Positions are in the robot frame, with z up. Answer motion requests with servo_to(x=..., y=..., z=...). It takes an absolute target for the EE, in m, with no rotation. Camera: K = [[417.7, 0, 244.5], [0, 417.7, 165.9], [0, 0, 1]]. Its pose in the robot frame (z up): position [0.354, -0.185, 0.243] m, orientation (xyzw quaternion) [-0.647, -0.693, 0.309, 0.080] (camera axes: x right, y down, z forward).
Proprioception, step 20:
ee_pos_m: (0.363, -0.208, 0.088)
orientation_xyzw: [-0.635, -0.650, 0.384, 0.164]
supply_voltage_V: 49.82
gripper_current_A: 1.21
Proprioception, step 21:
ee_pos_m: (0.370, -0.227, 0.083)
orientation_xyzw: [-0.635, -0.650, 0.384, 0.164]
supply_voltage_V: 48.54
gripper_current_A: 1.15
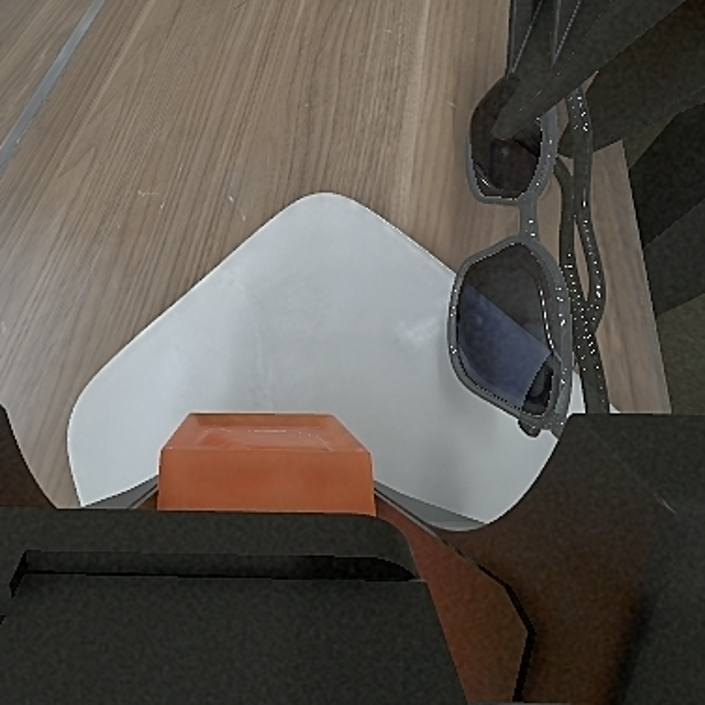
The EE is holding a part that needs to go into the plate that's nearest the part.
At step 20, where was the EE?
(0.363, -0.208, 0.088)
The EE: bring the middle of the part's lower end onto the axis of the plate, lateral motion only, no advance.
servo_to(x=0.355, y=-0.214, z=0.083)
